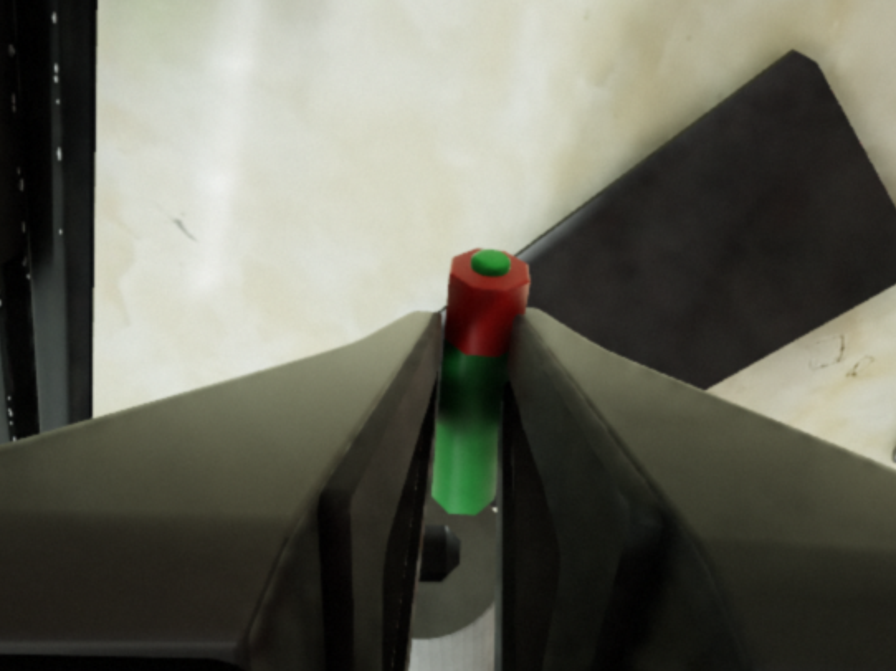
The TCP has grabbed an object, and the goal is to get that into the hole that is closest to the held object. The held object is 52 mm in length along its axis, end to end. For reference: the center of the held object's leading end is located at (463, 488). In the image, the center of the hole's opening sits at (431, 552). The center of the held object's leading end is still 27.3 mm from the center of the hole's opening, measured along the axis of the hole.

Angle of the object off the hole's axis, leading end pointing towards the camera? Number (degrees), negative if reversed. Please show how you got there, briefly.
If it were straight, the object would be seen about 36° from end-on
It's seen about 38° from end-on
Its tail end leans 38 - 36 = 2° farther from the camera, so its leading end points closer to the camera
=> 2

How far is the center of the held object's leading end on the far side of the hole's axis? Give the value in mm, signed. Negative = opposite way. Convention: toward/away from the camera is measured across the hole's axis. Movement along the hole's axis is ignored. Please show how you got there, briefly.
Leading end at (463, 488), hole at (431, 552)
Gap along the axis ≈ 27.3 mm
Pushed straight in, it lands at (463, 568)
Its miss has a component of 19.3 px closer to the camera
Scale that way ≈ 4.48 px/mm
Offset = 19.3 / 4.48 = 4.3 mm
=> -4.3

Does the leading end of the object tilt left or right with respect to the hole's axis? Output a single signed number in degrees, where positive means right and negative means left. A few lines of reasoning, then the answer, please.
Leading end at (463, 488)
50 mm back along its center line: (490, 267)
If it were straight, that would be at (463, 271)
The difference has a component of 26.9 px right
At about 6.68 px/mm, that's 26.9 / 6.68 = 4.0 mm
Its tail end leans asin(4.0 / 50) = 5° that way, so its leading end points left
=> -5

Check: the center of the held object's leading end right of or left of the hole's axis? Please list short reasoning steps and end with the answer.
Leading end at (463, 488), hole at (431, 552)
Gap along the axis ≈ 27.3 mm
Pushed straight in, it lands at (463, 568)
Its miss has a component of 31.8 px right
Scale that way ≈ 4.55 px/mm
Offset = 31.8 / 4.55 = 7.0 mm
=> Right
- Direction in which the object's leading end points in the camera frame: [-0.12, 0.87, 0.47]
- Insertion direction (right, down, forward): [-0.04, 0.87, 0.50]
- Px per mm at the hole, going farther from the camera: 4.4
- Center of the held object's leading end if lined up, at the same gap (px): (427, 472)
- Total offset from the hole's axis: 8.2 mm
